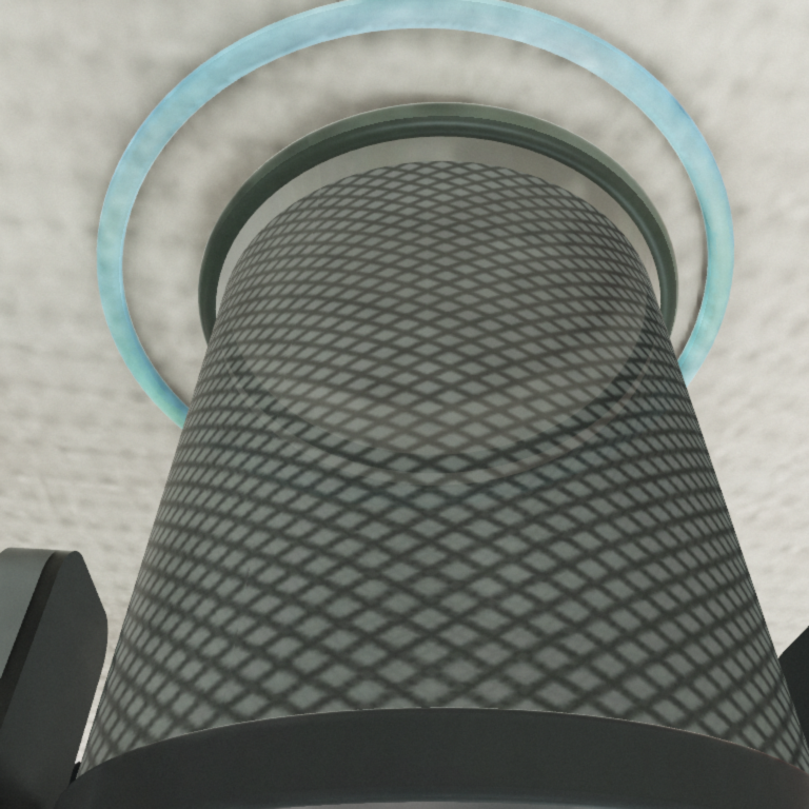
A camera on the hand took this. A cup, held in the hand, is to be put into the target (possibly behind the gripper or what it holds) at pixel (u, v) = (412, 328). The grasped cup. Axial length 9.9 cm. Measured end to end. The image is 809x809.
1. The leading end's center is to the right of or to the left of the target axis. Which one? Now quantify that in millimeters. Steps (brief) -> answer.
Leading end at (435, 320), target at (412, 328)
Gap along the axis ≈ 7.8 mm
Pushed straight in, it lands at (435, 295)
Its miss has a component of 23.1 px right
Scale that way ≈ 4.84 px/mm
Offset = 23.1 / 4.84 = 4.8 mm
So: Right, 4.8 mm
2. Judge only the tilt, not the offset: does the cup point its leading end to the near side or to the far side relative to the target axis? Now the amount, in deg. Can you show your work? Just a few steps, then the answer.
If it were straight, the cup would be seen about 40° from end-on
It's seen about 41° from end-on
Its tail end leans 41 - 40 = 1° to the far side, so its leading end points to the near side
So: Near side, 1°
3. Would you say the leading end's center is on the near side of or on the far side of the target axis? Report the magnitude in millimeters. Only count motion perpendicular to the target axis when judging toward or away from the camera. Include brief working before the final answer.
Leading end at (435, 320), target at (412, 328)
Gap along the axis ≈ 7.8 mm
Pushed straight in, it lands at (435, 295)
Its miss has a component of 33.2 px to the near side
Scale that way ≈ 3.77 px/mm
Offset = 33.2 / 3.77 = 8.8 mm
So: Near side, 8.8 mm
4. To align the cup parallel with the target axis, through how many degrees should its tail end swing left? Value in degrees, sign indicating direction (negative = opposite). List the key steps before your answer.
Leading end at (435, 320)
50 mm back along its center line: (440, 537)
If it were straight, that would be at (441, 534)
The difference has a component of 1.2 px left
At about 6.62 px/mm, that's 1.2 / 6.62 = 0.2 mm
Its tail end leans asin(0.2 / 50) = 0° that way
So: 0
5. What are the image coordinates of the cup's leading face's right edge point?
(667, 318)
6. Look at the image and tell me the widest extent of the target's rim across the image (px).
599 px
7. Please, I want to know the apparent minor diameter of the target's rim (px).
474 px
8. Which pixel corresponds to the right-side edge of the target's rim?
(707, 325)
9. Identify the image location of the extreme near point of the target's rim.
(405, 22)
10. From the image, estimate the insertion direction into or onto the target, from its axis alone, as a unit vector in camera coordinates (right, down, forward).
[0.01, -0.72, 0.69]
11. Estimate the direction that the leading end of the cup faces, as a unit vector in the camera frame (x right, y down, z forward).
[0.01, -0.73, 0.68]
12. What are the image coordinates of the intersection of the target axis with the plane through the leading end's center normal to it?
(412, 353)
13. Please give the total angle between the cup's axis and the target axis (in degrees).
1°
